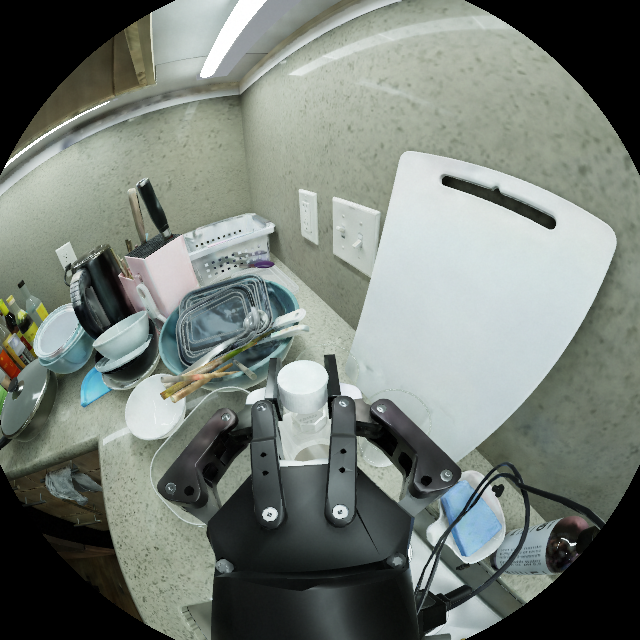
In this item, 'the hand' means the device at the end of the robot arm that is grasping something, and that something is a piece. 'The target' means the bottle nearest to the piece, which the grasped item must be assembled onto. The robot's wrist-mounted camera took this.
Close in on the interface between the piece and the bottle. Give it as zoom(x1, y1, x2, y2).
zoom(260, 350, 360, 450)
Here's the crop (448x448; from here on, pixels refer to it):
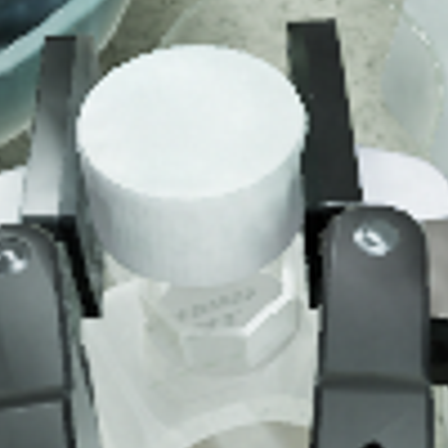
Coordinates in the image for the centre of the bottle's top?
(216,267)
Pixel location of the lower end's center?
(198,202)
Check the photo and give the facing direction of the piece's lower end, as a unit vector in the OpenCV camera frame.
[0.03, 0.87, 0.50]
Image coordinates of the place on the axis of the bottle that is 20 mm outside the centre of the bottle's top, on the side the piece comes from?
(206,201)
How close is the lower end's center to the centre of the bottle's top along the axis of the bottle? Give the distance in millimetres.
17 mm
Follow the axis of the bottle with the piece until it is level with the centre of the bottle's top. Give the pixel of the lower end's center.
(207,258)
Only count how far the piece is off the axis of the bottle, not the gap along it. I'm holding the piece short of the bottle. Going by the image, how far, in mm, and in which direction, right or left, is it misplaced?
1 mm, left
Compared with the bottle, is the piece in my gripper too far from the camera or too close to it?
It's too far from the camera.
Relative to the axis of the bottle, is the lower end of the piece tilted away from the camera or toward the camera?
Toward
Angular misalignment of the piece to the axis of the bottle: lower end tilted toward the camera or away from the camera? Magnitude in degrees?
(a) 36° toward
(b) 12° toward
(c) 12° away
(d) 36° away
b
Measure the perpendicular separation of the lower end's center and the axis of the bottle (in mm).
2 mm
